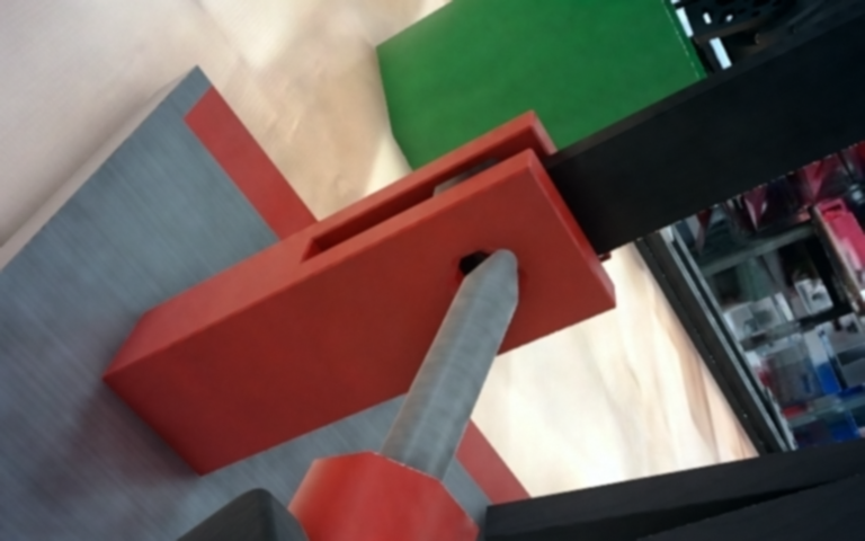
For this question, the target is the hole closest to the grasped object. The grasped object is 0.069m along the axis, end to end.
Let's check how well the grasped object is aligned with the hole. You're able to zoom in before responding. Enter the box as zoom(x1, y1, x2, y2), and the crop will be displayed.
zoom(320, 0, 810, 490)
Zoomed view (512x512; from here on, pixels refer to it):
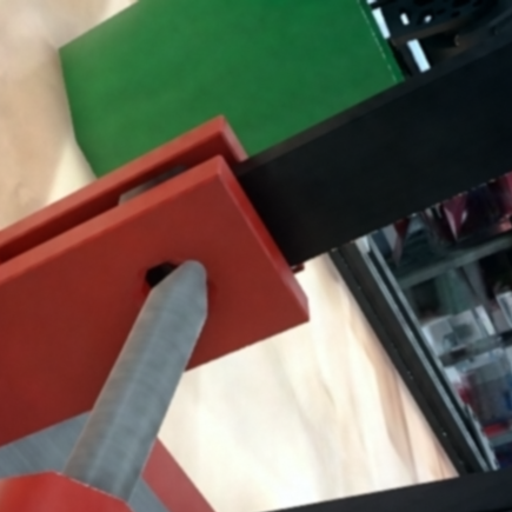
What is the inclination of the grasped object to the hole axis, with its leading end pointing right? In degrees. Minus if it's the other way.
+12.9
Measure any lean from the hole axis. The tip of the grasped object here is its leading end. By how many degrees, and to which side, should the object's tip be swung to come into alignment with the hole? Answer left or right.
12.9 degrees, left
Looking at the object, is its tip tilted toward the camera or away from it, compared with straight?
toward
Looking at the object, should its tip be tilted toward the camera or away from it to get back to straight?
away
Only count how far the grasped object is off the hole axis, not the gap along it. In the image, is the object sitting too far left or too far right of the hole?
Right
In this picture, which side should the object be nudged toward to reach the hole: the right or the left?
It should be nudged toward the left.
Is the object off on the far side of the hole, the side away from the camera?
No
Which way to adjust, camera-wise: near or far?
Far.
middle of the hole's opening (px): [174, 292]
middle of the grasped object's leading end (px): [194, 268]
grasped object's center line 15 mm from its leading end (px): [148, 370]
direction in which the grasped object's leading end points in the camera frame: [0.34, -0.63, 0.70]
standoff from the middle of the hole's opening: 8.2 mm
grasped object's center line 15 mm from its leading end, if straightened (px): [186, 359]
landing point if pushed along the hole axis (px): [197, 228]
